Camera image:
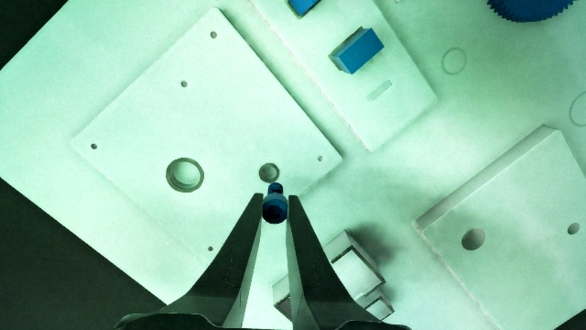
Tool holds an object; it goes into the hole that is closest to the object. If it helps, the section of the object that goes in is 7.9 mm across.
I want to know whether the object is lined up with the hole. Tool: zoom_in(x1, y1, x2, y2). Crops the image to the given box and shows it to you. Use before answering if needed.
zoom_in(220, 130, 320, 230)
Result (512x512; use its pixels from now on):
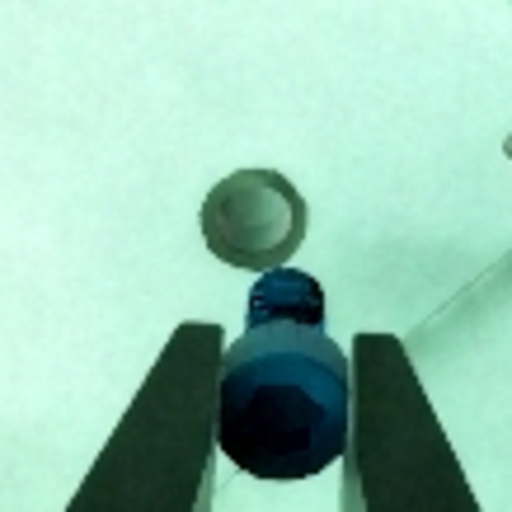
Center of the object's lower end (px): (286, 301)
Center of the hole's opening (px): (254, 220)
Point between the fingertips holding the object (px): (276, 362)
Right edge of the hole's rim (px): (291, 215)
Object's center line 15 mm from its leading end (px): (284, 360)
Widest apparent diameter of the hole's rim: 76 px
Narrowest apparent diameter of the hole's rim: 70 px
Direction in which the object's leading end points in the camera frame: [-0.04, -0.30, 0.95]
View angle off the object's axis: 22°
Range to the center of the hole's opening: 20.7 cm
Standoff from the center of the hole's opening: 28.4 mm
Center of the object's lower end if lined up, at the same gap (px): (266, 317)
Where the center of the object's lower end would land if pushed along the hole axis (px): (271, 206)

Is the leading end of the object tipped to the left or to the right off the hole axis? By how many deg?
4° right

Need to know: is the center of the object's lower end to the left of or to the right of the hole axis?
Right

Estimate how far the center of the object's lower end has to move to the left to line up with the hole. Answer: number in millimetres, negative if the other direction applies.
2.3

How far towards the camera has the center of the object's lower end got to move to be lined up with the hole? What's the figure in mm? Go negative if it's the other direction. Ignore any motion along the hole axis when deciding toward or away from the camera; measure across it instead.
-1.5

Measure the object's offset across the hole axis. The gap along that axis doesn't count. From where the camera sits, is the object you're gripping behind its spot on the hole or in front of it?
In front

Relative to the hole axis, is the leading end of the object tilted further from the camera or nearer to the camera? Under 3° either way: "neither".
neither
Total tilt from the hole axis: 4°
